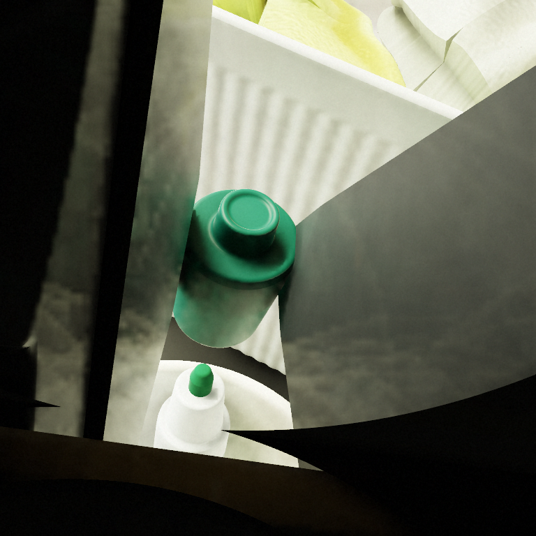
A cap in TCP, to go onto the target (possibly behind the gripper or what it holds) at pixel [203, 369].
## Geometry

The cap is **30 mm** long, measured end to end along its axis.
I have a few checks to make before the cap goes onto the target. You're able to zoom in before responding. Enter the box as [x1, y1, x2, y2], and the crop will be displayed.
[120, 210, 350, 440]
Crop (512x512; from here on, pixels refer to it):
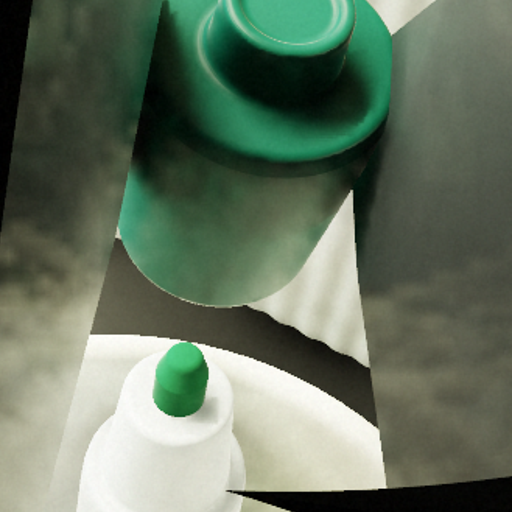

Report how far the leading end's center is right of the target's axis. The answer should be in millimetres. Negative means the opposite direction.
+0.3

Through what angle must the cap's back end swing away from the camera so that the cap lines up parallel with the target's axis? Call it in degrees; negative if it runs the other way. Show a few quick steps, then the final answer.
If it were straight, the cap would be seen about 33° from end-on
It's seen about 33° from end-on
Its back end leans 33 - 33 = 0°
Answer: 0

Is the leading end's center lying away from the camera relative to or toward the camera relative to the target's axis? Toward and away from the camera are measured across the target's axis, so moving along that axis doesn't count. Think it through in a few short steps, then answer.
Leading end at [216, 221], target at [185, 356]
Gap along the axis ≈ 19.5 mm
Pushed straight on, it lands at [193, 330]
Its miss has a component of 26.6 px away from the camera
Scale that way ≈ 9.33 px/mm
Offset = 26.6 / 9.33 = 2.9 mm
Answer: away

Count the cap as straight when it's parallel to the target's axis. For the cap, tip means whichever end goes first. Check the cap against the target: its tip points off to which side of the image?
Left

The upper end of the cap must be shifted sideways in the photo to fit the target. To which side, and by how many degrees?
Left, 3°

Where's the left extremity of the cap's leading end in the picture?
[117, 199]

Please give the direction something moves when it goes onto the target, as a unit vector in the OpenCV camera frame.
[-0.17, 0.59, 0.79]

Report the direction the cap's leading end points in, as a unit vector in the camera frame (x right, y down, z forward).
[-0.22, 0.57, 0.79]
